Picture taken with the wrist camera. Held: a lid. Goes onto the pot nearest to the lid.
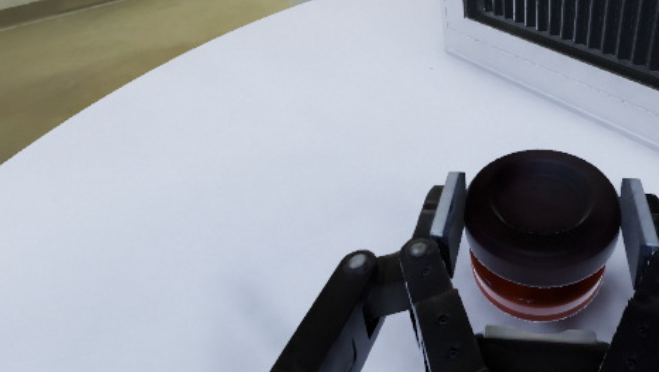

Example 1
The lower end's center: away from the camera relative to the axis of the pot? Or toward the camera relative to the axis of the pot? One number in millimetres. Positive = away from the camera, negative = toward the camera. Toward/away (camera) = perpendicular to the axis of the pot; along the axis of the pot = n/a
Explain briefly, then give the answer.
Lower end at [540, 222], pot at [537, 237]
Gap along the axis ≈ 18.7 mm
Pushed straight on, it lands at [539, 249]
Its miss has a component of 12.6 px toward the camera
Scale that way ≈ 1.84 px/mm
Offset = 12.6 / 1.84 = 6.8 mm
Final answer: -6.8
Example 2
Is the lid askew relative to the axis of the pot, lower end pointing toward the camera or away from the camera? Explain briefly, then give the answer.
Lower end at [540, 222]
10 mm back along its center line: [540, 205]
If it were straight, that would be at [541, 206]
The difference has a component of 1.6 px away from the camera
At about 1.84 px/mm, that's 1.6 / 1.84 = 0.9 mm
Its upper end leans asin(0.9 / 10) = 5° that way, so its lower end points toward the camera
Final answer: Toward
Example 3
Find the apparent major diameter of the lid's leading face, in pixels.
153 px
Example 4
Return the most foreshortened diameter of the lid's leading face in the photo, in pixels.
116 px
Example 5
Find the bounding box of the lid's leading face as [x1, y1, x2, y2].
[465, 173, 617, 289]
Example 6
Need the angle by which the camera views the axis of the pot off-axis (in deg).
38 degrees
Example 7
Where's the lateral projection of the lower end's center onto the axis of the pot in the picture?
[538, 209]
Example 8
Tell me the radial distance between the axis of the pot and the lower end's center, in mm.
7.0 mm
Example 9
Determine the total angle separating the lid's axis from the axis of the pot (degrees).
5 degrees
